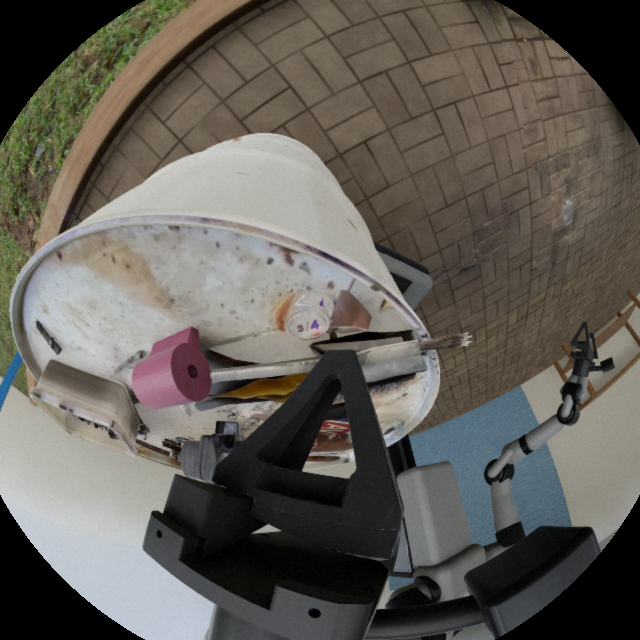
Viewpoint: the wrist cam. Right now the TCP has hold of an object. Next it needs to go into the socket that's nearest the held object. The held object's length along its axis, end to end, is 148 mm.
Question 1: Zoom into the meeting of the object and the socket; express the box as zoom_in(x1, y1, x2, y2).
zoom_in(160, 340, 260, 440)
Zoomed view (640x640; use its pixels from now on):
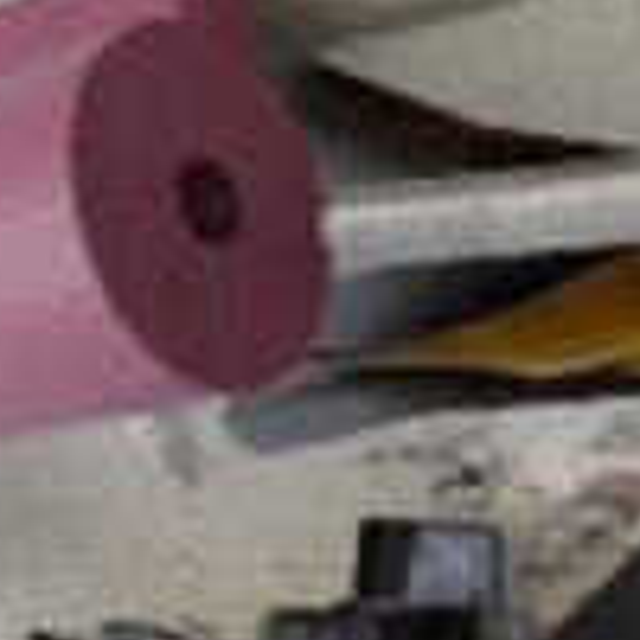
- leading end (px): (338,228)
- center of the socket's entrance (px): (209,201)
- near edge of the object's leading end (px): (314,236)
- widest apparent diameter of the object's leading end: 76 px
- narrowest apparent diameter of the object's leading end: 47 px
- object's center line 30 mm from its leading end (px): (595,206)
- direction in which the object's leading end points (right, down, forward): [-0.96, 0.17, 0.24]
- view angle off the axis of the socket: 48°
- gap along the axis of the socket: 19.5 mm
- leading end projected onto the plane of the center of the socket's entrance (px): (201,267)
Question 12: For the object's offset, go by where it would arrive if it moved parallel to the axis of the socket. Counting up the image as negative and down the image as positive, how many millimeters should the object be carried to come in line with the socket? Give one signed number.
-6.3 mm
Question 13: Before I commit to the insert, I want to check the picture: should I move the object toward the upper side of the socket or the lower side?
Move it toward the upper side in the picture.
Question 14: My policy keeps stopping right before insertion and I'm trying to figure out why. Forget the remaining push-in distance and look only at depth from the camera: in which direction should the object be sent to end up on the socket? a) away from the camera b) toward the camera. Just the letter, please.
a
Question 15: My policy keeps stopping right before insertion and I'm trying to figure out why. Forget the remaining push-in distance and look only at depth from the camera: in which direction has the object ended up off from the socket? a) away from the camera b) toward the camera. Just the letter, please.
b
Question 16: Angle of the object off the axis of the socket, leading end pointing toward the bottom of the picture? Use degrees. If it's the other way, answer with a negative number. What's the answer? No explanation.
-9
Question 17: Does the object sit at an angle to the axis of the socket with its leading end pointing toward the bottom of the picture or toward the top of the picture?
up
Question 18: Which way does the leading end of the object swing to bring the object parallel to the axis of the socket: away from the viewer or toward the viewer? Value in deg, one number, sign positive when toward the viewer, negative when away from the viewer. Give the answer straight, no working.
3
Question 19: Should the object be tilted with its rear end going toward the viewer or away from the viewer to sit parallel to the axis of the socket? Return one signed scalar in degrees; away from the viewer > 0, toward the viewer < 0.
3
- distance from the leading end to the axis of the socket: 7.7 mm
